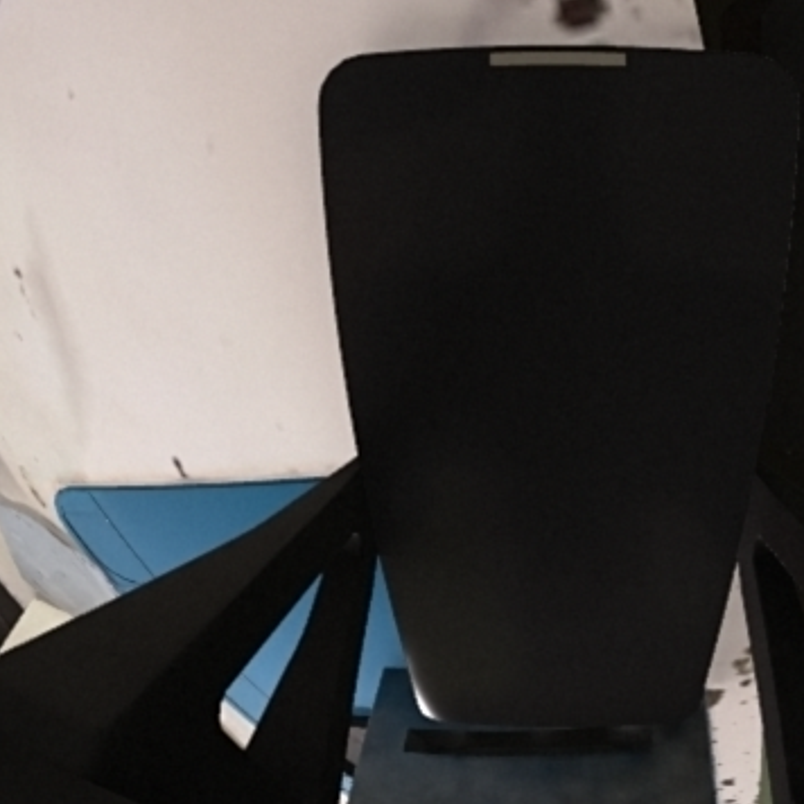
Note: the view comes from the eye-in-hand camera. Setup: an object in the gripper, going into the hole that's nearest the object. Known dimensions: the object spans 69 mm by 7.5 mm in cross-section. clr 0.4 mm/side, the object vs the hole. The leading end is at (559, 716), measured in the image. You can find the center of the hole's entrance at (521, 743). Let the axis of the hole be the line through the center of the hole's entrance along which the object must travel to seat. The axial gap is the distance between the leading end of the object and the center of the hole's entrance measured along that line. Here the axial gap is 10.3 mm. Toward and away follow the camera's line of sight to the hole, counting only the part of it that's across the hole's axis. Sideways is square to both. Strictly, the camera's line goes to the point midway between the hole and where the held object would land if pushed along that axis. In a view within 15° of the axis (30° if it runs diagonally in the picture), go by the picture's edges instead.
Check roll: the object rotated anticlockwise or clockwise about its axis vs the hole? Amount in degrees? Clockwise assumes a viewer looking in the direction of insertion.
Anticlockwise, 4 degrees

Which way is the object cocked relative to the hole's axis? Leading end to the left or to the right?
Left

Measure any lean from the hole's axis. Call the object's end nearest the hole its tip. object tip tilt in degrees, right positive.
-15

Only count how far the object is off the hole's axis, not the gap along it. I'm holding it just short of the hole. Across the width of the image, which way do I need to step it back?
To the left.

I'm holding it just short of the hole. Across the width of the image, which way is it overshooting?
To the right.

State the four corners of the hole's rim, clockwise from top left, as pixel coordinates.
(408, 728), (651, 722), (652, 749), (402, 752)

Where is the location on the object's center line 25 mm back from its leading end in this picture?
(558, 661)

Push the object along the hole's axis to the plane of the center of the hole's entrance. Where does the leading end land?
(568, 731)
